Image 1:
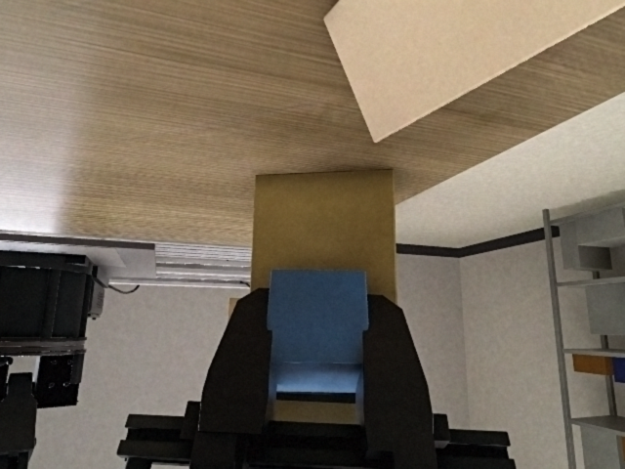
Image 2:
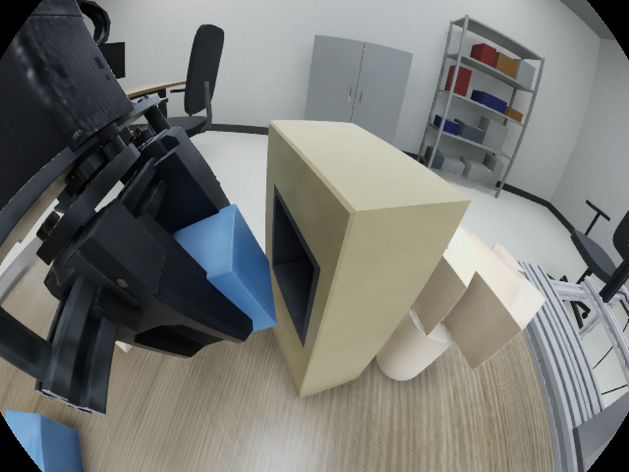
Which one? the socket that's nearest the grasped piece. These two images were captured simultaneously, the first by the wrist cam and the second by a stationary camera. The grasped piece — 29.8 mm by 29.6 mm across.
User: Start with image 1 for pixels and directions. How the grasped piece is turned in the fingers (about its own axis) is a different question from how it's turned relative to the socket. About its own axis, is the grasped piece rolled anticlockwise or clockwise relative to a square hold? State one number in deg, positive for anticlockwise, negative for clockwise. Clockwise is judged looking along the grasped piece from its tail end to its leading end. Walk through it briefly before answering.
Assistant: Across its leading end, its midline runs from (274, 348) to (359, 349)
Square in the fingers, that would run from (274, 347) to (359, 350)
So it's rolled about 1° anticlockwise
Answer: 1
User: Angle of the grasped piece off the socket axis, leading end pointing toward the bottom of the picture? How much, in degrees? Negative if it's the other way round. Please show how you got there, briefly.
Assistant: Leading end at (316, 349)
30 mm back along its center line: (317, 313)
If it were straight, that would be at (299, 354)
The difference has a component of 40.9 px toward the top of the picture
At about 3.53 px/mm, that's 40.9 / 3.53 = 11.6 mm
Its tail end leans asin(11.6 / 30) = 23° that way, so its leading end points toward the bottom of the picture
Answer: 23
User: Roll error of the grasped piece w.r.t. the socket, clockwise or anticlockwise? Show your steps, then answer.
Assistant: Across its leading end, its midline runs from (274, 348) to (359, 349)
Matched to the socket, that would run from (274, 346) to (359, 351)
So it's rolled about 2° anticlockwise
Answer: Anticlockwise
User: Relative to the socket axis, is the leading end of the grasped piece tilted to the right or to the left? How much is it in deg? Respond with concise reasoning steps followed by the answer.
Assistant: Leading end at (316, 349)
30 mm back along its center line: (317, 313)
If it were straight, that would be at (299, 354)
The difference has a component of 16.2 px to the right
At about 3.39 px/mm, that's 16.2 / 3.39 = 4.8 mm
Its tail end leans asin(4.8 / 30) = 9° that way, so its leading end points to the left
Answer: 9° left
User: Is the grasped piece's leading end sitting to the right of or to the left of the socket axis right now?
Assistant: Right
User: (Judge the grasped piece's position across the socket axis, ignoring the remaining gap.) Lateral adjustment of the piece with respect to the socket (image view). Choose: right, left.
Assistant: Left
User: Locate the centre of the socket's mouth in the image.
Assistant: (311, 346)
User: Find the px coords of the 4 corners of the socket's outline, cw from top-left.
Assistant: (269, 301), (356, 301), (356, 396), (266, 392)
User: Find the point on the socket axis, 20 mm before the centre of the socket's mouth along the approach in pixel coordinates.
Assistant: (300, 349)
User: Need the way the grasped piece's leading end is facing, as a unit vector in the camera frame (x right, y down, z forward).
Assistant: [0.00, 0.57, 0.82]
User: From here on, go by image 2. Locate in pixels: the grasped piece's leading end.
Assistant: (255, 264)
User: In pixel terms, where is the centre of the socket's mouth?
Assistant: (287, 267)
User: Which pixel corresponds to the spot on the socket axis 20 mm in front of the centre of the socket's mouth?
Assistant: (224, 278)
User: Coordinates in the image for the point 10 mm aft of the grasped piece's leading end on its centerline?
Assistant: (227, 273)
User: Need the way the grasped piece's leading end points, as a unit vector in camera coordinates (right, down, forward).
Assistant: [0.94, -0.33, -0.02]
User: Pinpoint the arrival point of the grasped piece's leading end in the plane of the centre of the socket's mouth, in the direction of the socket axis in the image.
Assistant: (284, 259)
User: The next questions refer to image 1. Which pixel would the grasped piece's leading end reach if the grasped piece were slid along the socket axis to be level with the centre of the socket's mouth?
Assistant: (321, 347)
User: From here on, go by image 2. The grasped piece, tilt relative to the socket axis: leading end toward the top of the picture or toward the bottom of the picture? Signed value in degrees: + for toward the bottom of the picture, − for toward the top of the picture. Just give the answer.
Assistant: -9
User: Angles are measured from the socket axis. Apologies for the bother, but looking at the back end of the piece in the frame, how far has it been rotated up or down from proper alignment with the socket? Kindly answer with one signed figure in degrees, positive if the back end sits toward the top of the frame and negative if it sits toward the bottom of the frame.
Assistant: -9°
